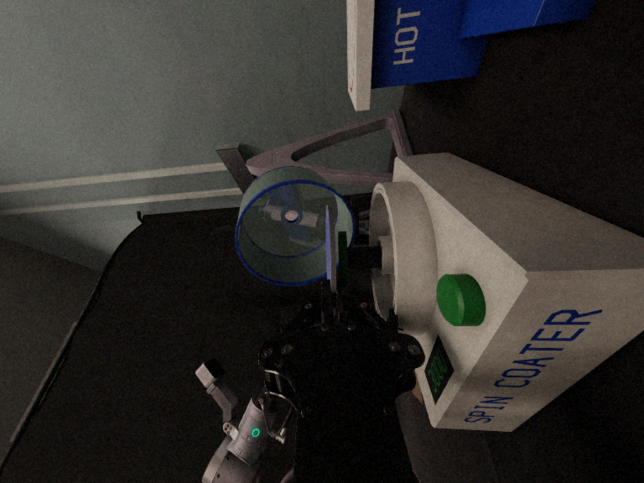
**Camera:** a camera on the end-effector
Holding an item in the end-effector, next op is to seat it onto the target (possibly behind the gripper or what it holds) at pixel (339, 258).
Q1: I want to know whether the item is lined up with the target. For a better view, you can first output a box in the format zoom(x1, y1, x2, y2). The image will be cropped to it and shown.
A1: zoom(230, 160, 390, 320)
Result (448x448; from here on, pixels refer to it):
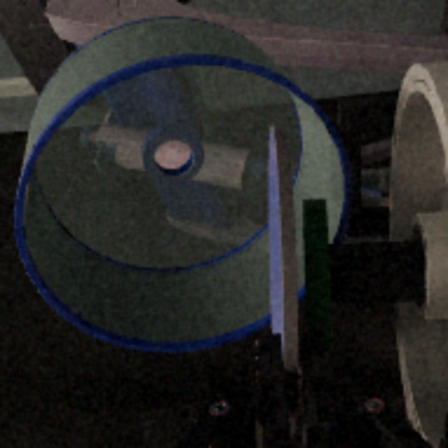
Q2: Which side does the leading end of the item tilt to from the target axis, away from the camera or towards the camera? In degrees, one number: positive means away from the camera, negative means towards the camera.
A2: 7
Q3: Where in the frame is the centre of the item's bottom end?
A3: (285, 276)
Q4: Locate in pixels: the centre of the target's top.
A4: (306, 274)
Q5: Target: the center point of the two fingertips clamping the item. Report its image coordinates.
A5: (289, 353)
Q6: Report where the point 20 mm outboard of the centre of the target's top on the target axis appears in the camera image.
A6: (251, 276)
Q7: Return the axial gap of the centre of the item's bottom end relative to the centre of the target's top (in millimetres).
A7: 7.8
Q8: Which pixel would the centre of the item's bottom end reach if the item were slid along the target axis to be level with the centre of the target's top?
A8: (307, 276)
